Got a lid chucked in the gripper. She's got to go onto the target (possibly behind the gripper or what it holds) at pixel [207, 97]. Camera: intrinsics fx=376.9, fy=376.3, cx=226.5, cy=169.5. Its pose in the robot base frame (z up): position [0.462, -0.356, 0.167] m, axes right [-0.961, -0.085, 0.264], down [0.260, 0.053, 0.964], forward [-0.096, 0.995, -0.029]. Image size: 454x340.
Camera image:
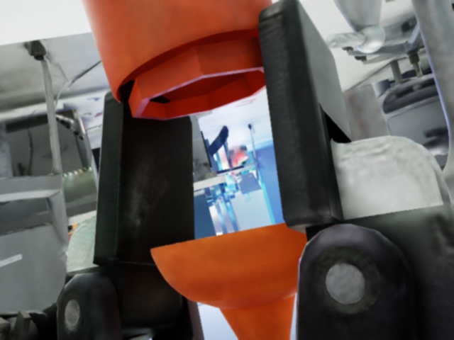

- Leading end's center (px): (242, 229)
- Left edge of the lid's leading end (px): (152, 244)
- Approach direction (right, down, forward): [-0.26, -0.96, 0.03]
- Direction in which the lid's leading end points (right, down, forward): [-0.16, -0.97, 0.16]
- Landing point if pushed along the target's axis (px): (206, 97)
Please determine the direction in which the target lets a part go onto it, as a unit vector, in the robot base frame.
[0.00, 0.00, -1.00]
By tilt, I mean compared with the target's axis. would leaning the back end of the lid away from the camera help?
yes
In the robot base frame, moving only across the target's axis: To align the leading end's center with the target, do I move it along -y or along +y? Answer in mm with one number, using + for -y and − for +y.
0
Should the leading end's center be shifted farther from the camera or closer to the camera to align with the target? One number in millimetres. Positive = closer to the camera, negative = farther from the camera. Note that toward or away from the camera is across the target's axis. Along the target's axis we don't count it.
0
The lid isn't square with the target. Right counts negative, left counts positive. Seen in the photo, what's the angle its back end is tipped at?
6°
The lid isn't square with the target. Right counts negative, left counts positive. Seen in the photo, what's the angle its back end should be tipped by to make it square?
-6°
